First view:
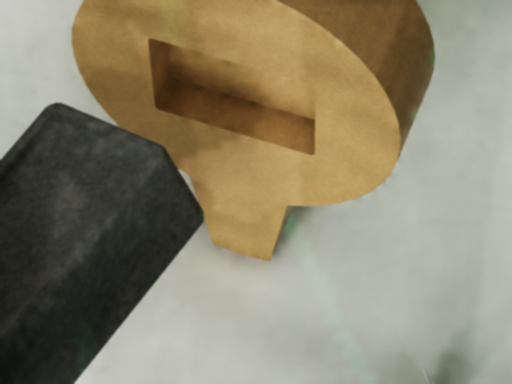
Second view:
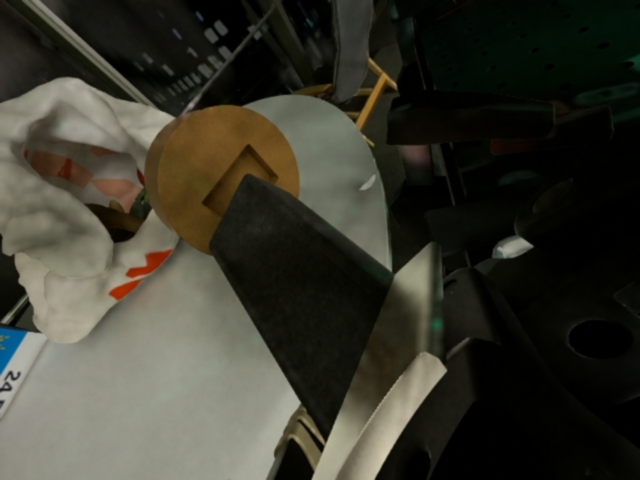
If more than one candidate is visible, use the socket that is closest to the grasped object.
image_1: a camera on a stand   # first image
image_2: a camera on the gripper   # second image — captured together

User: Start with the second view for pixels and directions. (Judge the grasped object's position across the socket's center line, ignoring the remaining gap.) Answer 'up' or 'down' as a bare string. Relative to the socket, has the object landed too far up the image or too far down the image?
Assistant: down

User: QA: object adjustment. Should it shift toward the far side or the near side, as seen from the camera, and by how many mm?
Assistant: Far side, 9.7 mm

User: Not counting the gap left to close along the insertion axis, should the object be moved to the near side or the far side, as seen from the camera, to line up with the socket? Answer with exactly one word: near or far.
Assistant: far

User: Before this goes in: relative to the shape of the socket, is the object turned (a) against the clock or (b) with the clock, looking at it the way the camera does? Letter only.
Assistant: a

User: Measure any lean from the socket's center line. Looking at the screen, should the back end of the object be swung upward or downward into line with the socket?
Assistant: upward

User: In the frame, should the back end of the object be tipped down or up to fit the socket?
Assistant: up

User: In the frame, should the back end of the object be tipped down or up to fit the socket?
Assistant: up

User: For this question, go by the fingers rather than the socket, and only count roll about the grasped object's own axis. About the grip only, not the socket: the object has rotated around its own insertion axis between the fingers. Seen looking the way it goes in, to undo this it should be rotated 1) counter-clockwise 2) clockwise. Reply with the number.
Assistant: 2
